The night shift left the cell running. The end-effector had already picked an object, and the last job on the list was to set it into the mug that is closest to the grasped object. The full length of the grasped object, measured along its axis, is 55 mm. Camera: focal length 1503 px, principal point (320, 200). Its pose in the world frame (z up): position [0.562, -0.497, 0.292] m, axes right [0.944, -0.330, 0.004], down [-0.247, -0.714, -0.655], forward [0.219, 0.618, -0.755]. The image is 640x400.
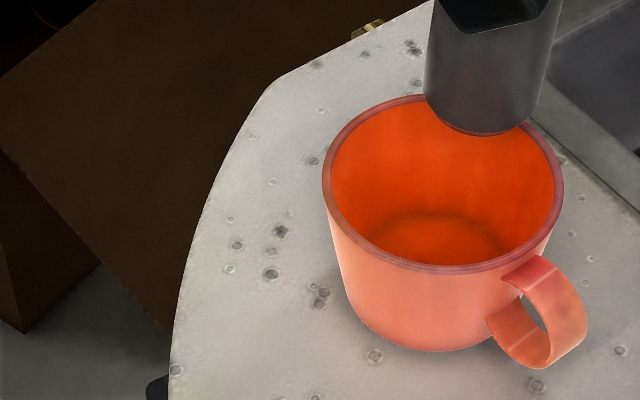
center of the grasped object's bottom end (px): (477, 100)
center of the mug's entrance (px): (442, 177)
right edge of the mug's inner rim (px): (555, 189)
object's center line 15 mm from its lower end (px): (486, 56)
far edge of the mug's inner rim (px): (452, 98)
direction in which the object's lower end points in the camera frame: [-0.06, 0.62, 0.78]
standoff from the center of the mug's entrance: 6 mm
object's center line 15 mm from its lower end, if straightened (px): (483, 54)
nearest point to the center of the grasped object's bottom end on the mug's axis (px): (444, 160)
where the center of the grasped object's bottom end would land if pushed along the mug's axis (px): (475, 117)
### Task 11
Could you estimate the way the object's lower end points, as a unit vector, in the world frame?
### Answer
[-0.04, 0.05, -1.00]
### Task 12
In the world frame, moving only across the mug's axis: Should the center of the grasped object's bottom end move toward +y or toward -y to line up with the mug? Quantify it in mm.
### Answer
16 mm -y
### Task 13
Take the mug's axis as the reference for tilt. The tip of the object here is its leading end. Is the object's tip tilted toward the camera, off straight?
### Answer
No.
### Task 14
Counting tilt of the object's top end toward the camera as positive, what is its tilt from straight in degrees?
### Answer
2°
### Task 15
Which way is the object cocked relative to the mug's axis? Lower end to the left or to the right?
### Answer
left
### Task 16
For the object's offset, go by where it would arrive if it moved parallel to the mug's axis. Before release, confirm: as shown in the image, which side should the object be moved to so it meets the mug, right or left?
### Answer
Left
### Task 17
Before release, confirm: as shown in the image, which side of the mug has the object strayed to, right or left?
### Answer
Right
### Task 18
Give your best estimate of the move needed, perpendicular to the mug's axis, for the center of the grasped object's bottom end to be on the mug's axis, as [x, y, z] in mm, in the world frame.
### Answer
[-15.2, -15.7, 0.0]
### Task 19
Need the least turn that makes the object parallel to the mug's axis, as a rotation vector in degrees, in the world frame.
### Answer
[-3, -2, 0]
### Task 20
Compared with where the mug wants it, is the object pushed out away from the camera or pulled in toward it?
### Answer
Pushed out
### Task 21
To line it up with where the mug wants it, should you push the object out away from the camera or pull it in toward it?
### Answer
Pull in
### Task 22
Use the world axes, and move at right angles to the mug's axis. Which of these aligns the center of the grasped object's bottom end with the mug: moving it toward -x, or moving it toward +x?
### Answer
-x
